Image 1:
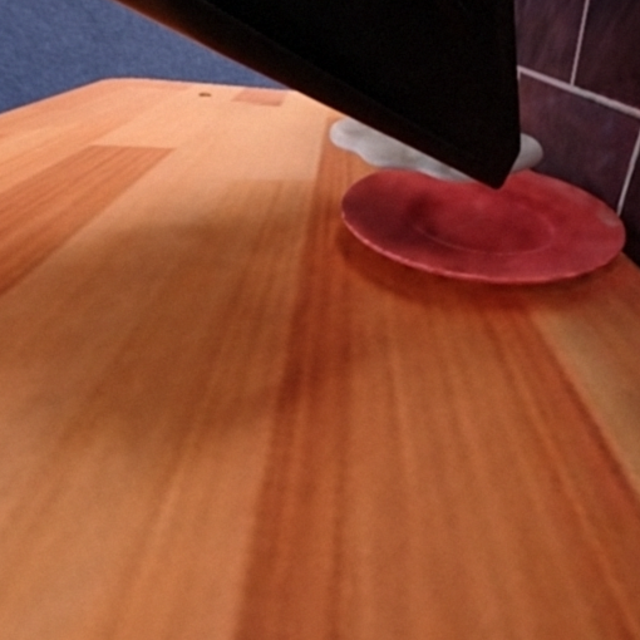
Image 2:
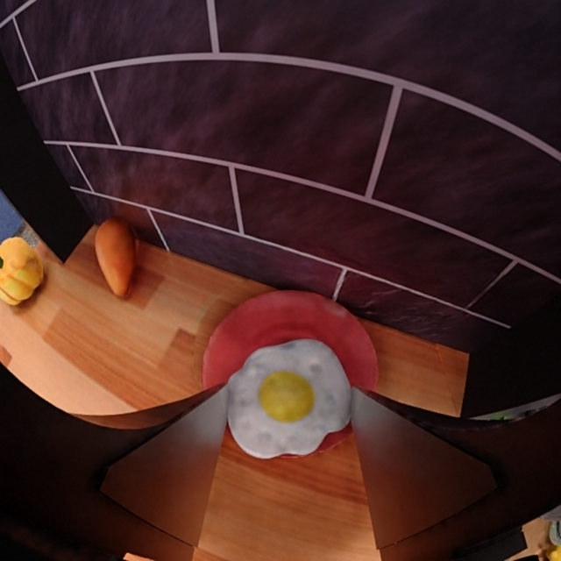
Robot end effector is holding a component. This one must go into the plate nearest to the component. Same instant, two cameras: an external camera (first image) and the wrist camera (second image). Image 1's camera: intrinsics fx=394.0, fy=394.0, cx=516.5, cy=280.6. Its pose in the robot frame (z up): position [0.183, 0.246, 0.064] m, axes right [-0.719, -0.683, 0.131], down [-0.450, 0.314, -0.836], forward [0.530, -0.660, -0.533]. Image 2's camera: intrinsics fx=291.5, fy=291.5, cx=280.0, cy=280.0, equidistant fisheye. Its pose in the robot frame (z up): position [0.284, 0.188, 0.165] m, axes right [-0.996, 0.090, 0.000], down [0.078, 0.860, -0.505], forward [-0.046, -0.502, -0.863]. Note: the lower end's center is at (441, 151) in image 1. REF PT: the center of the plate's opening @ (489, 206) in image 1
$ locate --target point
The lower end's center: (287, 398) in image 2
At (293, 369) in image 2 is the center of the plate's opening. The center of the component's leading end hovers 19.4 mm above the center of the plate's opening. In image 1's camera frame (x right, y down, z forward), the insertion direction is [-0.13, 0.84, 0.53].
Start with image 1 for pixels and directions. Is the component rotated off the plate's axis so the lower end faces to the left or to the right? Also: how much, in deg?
Right, 1°
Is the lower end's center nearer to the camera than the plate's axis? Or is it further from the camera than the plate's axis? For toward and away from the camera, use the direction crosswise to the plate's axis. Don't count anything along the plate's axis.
Nearer
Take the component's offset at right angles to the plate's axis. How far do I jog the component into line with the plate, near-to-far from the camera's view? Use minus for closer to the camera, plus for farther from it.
+8 mm
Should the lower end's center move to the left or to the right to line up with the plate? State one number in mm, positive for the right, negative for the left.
17
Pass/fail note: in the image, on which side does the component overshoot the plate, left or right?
Left
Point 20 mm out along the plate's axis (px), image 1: (495, 148)
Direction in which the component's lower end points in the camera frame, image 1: [-0.12, 0.83, 0.54]
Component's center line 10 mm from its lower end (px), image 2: (288, 395)
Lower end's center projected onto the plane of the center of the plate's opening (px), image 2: (286, 402)
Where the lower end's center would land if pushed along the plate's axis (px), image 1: (439, 211)
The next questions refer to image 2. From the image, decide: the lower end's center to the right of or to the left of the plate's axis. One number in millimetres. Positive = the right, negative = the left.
-3
